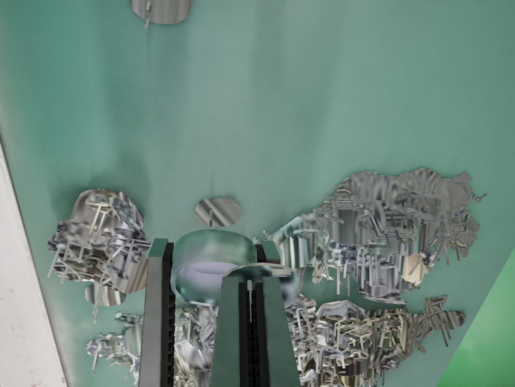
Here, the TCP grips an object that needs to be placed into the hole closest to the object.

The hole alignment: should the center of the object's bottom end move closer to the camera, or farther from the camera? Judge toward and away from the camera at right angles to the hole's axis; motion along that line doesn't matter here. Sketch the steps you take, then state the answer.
Leading end at (261, 286), hole at (214, 283)
Gap along the axis ≈ 3.5 mm
Pushed straight in, it lands at (260, 277)
Its miss has a component of 5.1 px closer to the camera
Scale that way ≈ 2.07 px/mm
Offset = 5.1 / 2.07 = 2.5 mm
Answer: farther

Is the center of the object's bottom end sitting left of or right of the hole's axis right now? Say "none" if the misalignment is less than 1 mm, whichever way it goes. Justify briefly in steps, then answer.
Leading end at (261, 286), hole at (214, 283)
Gap along the axis ≈ 3.5 mm
Pushed straight in, it lands at (260, 277)
Its miss has a component of 46.5 px right
Scale that way ≈ 3.26 px/mm
Offset = 46.5 / 3.26 = 14.3 mm
Answer: right

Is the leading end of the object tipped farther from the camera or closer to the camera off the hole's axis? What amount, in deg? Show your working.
Leading end at (261, 286)
10 mm back along its center line: (262, 312)
If it were straight, that would be at (262, 314)
The difference has a component of 1.9 px closer to the camera
At about 2.07 px/mm, that's 1.9 / 2.07 = 0.9 mm
Its rear end leans asin(0.9 / 10) = 5° that way, so its leading end points farther from the camera
Answer: farther, 5°

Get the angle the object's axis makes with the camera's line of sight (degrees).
47°

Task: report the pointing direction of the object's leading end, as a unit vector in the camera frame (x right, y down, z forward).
[-0.03, -0.61, 0.79]
